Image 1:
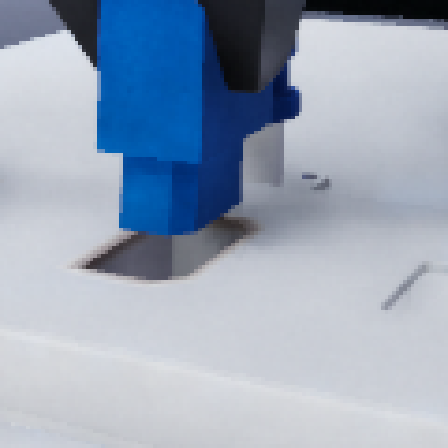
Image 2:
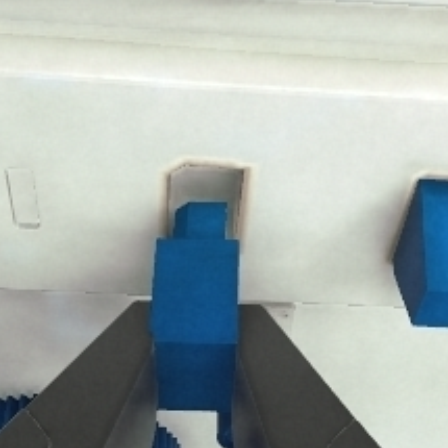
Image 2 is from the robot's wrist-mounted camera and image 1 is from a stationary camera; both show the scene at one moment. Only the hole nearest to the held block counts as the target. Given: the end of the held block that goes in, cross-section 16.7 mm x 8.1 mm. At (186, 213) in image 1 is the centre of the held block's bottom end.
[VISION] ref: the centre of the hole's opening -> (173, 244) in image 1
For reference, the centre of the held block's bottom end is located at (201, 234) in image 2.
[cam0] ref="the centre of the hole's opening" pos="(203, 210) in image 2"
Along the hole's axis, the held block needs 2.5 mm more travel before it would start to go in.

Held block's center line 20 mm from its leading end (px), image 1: (190, 32)
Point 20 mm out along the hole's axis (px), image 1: (171, 60)
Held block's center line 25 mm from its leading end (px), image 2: (195, 373)
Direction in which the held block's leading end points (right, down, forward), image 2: [0.03, -0.85, 0.53]
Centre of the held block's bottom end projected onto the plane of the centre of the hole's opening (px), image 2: (201, 222)
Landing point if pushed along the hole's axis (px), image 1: (186, 236)
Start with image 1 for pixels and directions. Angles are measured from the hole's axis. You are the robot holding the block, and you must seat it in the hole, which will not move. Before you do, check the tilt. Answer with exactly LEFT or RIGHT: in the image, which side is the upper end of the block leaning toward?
RIGHT
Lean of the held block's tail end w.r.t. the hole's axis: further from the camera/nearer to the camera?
Further
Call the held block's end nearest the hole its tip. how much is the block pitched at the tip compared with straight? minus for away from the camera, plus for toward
+1.8°
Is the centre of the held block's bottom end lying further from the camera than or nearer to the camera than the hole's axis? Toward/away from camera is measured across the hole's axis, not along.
Further
